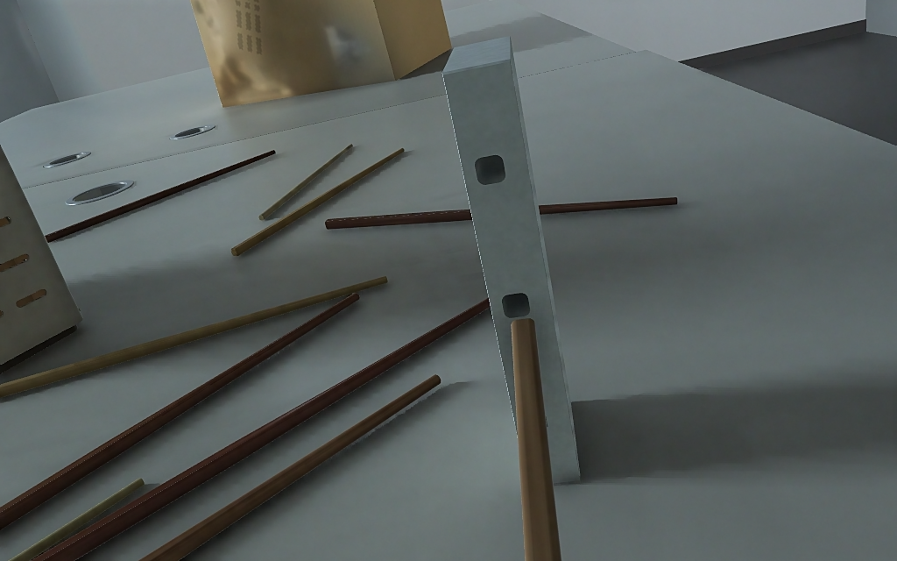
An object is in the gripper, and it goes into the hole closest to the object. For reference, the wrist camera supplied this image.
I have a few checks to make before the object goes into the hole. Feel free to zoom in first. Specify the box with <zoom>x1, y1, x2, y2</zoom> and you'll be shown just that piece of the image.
<zoom>470, 260, 600, 390</zoom>
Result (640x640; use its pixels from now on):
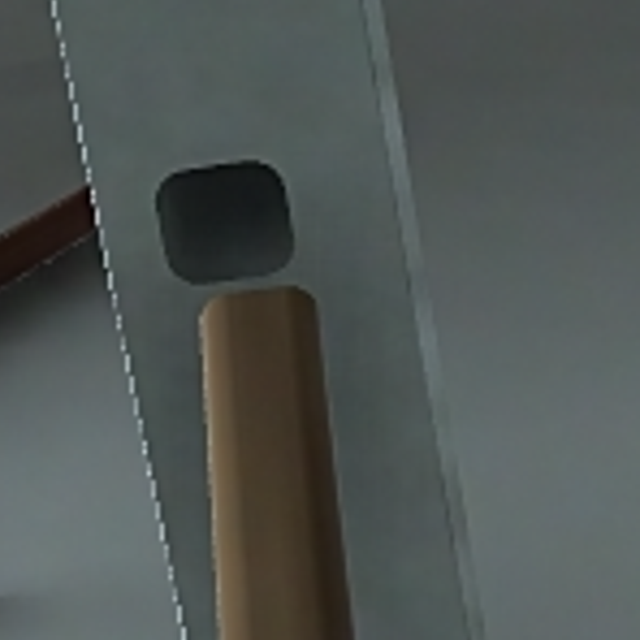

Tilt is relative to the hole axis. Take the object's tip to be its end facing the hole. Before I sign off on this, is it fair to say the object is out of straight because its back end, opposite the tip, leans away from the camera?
Yes

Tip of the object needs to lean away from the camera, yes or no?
Yes
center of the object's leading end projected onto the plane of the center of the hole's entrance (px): (259, 238)

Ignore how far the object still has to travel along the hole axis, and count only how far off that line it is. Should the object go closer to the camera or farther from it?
Closer

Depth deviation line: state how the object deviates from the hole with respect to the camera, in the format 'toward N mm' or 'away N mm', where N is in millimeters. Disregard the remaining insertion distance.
away 1.1 mm
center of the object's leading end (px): (262, 331)
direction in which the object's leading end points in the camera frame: [0.04, -0.49, 0.87]
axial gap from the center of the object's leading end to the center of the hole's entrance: 11.6 mm
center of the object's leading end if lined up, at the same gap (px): (226, 315)

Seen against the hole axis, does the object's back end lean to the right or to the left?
right

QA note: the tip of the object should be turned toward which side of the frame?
Right
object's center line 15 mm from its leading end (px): (275, 482)
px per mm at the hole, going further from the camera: 14.6
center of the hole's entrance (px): (225, 223)
